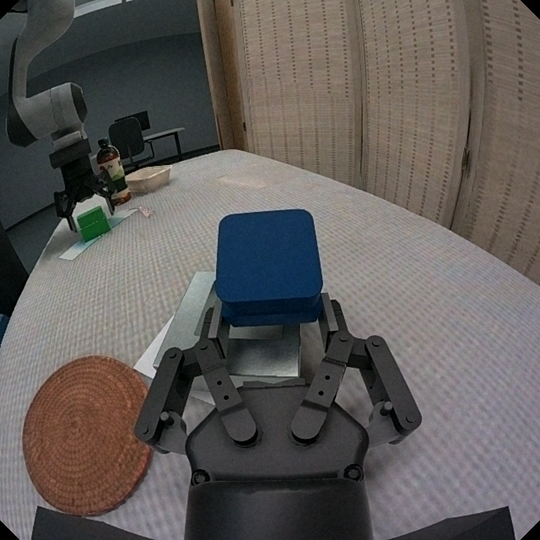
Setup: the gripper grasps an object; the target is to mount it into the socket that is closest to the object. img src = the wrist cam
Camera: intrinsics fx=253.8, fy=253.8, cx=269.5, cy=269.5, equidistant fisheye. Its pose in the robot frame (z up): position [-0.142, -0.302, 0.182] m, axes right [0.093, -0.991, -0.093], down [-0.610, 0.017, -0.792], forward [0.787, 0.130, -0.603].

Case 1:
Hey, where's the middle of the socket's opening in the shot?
(242, 305)

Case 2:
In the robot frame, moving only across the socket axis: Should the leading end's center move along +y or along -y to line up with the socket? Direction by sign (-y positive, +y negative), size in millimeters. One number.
-25.4

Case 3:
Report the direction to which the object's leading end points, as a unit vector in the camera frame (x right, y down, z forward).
[0.06, 0.42, 0.91]

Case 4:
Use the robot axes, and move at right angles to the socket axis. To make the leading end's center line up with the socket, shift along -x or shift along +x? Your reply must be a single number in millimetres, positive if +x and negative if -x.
-4.4

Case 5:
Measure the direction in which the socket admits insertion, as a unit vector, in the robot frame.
[0.00, 0.00, -1.00]

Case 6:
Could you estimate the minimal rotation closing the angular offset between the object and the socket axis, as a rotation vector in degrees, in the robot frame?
[-4, 28, 0]

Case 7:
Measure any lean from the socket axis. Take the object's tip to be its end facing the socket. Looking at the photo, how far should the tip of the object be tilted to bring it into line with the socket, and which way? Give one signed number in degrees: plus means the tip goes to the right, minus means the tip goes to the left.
-3°

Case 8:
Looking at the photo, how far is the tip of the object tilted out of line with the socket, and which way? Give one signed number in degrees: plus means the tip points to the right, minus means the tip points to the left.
3°

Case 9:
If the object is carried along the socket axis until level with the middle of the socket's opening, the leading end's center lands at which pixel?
(273, 301)

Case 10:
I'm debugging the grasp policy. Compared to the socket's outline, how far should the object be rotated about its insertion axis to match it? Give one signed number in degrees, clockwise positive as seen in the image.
6°

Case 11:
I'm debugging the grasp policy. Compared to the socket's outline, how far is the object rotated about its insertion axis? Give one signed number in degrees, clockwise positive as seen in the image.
-6°

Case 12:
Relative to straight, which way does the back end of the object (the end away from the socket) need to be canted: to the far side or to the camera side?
Far side

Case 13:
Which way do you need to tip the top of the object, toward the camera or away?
away

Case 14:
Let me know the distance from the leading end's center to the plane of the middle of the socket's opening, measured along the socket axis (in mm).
18.3 mm

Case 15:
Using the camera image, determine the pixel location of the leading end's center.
(272, 285)

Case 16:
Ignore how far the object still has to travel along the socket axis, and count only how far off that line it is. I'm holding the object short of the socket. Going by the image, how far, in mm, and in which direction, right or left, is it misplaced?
25.7 mm, right

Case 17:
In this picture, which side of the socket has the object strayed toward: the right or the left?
It has strayed toward the right.

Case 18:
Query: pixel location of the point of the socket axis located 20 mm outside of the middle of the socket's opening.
(238, 287)

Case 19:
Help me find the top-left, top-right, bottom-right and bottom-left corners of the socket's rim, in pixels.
(214, 279), (286, 278), (281, 339), (193, 335)
